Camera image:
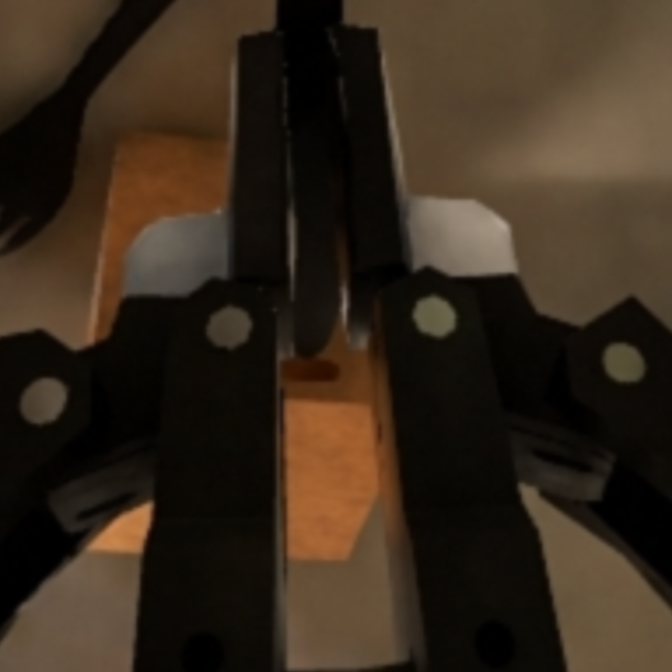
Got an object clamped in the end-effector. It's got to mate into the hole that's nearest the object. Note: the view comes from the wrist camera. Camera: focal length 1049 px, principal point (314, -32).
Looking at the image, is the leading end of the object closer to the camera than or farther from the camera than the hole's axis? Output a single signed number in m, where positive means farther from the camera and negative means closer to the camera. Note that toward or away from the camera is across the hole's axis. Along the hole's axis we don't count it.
0.001
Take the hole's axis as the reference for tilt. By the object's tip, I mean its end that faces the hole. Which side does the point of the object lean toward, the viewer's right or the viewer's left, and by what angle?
The viewer's right, 12°
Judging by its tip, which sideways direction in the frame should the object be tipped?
Left
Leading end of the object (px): (306, 353)
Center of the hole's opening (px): (299, 368)
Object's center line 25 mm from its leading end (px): (306, 257)
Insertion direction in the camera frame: [-0.22, 0.81, 0.55]
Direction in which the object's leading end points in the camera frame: [0.00, 0.83, 0.56]
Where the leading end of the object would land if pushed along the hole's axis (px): (302, 365)
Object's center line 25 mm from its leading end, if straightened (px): (339, 260)
